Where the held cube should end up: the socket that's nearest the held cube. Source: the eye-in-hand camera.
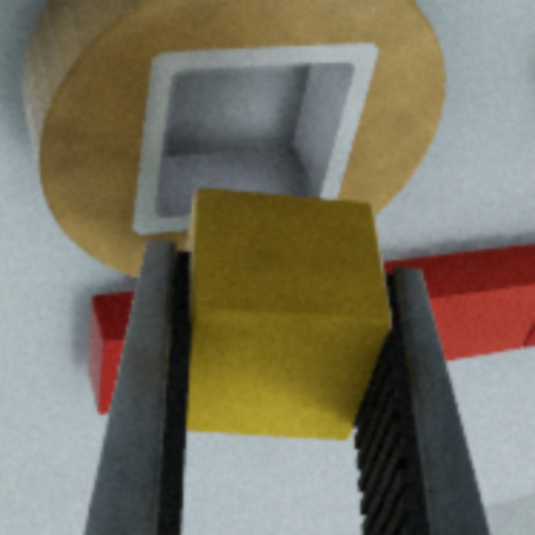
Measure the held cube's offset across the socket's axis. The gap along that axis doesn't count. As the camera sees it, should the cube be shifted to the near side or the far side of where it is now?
the near side

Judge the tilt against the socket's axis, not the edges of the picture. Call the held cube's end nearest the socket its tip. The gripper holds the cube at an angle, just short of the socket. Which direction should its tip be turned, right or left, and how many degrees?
Left, 13 degrees

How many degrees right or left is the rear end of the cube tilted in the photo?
13° left.

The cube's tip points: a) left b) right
b

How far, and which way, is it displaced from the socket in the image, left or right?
5 mm left

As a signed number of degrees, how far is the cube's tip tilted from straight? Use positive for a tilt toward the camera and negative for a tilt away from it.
-8°

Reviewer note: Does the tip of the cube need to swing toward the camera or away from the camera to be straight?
The tip needs to swing 8° toward the camera.

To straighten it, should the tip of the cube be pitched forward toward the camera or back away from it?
The tip should be pitched forward toward the camera.
